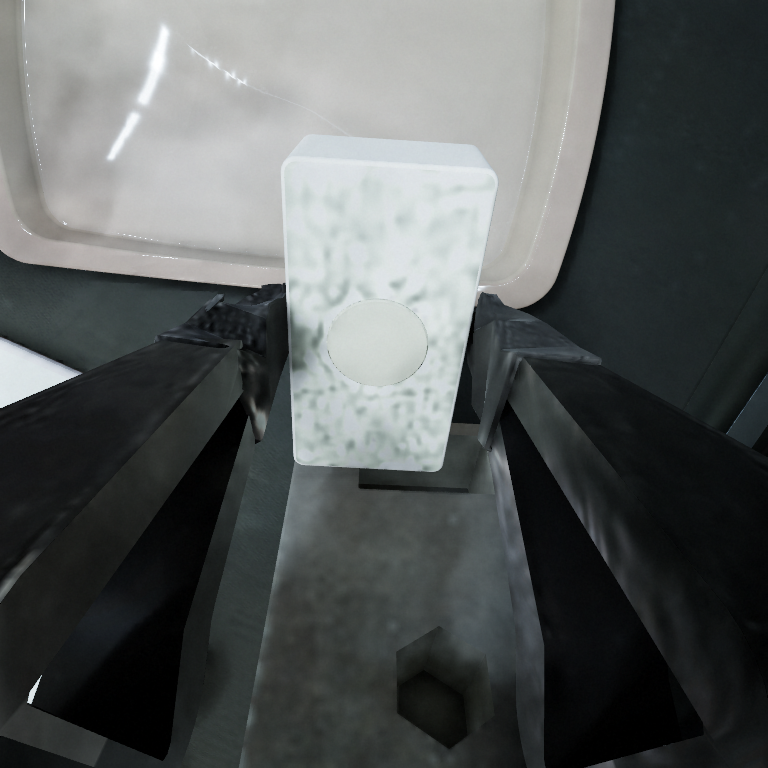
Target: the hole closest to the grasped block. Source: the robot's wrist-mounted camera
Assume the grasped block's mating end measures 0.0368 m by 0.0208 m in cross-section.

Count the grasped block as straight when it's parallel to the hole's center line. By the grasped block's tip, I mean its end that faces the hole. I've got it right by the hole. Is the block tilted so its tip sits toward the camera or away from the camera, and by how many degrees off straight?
Tip toward the camera, 4°
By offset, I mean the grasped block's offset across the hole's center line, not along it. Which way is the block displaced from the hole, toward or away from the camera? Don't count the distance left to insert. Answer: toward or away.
toward
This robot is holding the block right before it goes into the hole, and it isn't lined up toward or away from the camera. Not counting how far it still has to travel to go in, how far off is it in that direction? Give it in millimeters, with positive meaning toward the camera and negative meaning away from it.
+5 mm
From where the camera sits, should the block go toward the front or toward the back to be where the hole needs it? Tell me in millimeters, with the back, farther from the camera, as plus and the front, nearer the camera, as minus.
+5 mm
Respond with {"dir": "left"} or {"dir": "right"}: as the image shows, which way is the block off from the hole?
{"dir": "left"}
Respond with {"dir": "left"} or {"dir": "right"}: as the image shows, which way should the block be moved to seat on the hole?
{"dir": "right"}
